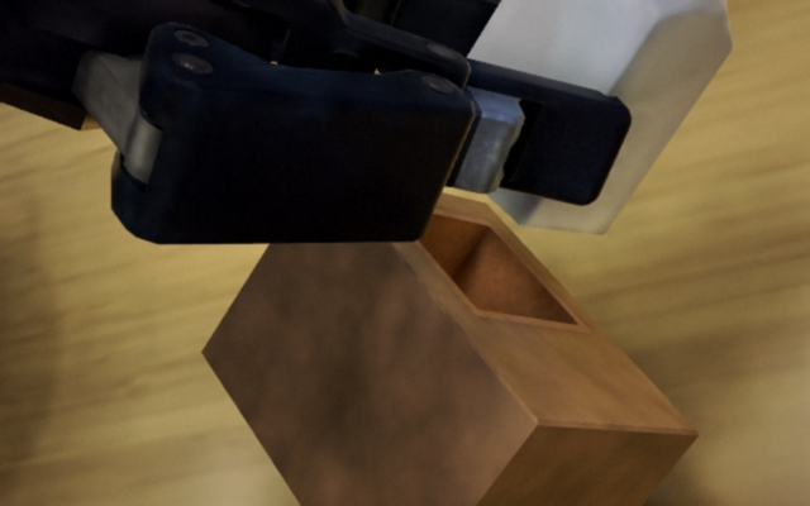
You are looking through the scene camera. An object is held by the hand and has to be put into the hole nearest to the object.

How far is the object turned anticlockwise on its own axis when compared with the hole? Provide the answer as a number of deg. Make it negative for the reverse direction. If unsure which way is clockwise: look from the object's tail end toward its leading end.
6

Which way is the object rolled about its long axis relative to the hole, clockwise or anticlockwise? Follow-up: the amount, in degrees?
anticlockwise, 6°

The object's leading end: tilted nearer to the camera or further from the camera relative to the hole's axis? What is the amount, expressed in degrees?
0°

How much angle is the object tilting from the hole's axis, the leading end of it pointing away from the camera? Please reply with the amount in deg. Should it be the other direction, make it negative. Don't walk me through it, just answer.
0

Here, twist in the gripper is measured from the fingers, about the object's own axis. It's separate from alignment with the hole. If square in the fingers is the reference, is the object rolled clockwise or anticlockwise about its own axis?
anticlockwise

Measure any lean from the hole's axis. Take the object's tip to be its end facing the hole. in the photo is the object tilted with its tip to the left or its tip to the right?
right

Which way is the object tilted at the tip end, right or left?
Right

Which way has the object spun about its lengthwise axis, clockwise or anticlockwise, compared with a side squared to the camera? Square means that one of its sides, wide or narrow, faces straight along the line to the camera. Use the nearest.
clockwise

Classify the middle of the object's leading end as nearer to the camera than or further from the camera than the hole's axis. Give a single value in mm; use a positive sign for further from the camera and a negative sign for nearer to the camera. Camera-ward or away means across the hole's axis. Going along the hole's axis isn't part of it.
7.0

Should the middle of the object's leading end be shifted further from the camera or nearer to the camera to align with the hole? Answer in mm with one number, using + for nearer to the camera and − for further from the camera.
7.0
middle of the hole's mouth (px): (483, 264)
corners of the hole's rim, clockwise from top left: (386, 202), (489, 226), (580, 325), (477, 309)
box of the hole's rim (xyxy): [386, 202, 580, 325]
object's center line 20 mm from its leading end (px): (561, 111)
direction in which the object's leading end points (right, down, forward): [-0.50, 0.79, 0.35]
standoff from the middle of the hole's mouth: 16.4 mm
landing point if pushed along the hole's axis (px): (472, 244)
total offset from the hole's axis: 8.4 mm
